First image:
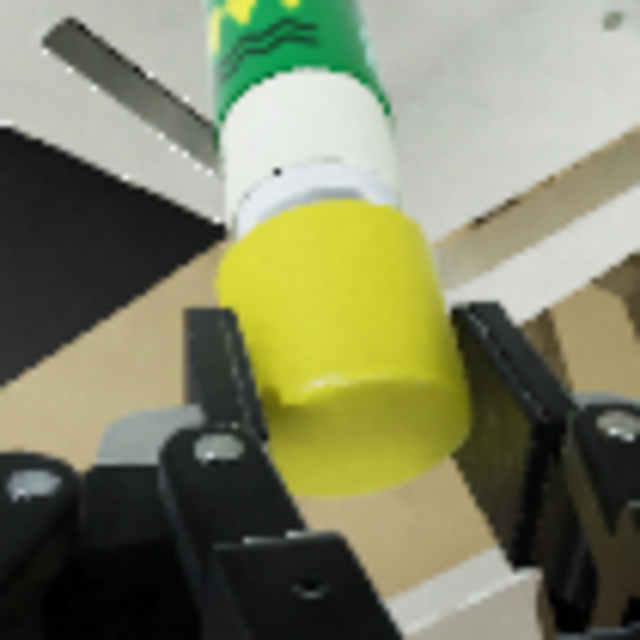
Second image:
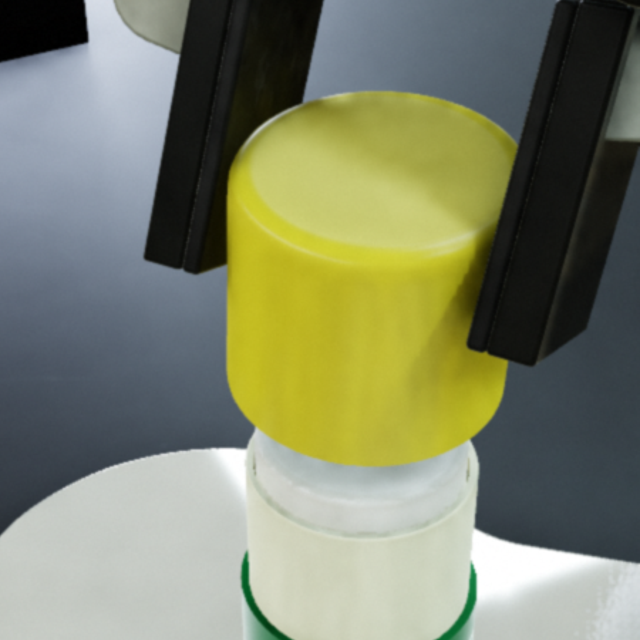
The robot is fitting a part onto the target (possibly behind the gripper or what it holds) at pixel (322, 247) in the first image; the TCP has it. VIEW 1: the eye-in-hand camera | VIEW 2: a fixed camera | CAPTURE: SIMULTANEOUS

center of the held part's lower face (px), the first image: (324, 271)
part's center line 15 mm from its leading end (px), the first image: (341, 356)
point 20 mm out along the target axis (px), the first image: (337, 351)
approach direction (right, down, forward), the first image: [0.03, -0.64, 0.76]
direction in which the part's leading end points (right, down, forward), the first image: [-0.04, -0.68, 0.73]
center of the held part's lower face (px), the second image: (362, 370)
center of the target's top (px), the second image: (359, 428)
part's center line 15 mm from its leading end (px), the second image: (369, 272)
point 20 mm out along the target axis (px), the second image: (362, 293)
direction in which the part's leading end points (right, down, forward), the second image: [0.14, 0.72, 0.68]
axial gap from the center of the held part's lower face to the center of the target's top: 0.7 cm
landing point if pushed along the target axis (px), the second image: (361, 415)
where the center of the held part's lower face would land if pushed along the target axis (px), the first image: (318, 236)
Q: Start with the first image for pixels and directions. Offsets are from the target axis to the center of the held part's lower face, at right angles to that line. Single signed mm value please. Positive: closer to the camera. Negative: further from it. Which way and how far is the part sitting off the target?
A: 2
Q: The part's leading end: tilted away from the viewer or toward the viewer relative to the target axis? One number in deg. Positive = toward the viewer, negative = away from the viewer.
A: 4
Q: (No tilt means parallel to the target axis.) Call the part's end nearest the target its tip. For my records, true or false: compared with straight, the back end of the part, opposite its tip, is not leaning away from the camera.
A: False
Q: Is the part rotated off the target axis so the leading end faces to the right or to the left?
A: left
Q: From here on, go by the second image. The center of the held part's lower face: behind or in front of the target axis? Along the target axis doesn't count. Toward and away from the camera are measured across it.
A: behind
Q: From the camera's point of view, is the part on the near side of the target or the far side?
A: The far side.
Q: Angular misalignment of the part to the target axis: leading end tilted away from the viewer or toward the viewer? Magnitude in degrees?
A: 4° away
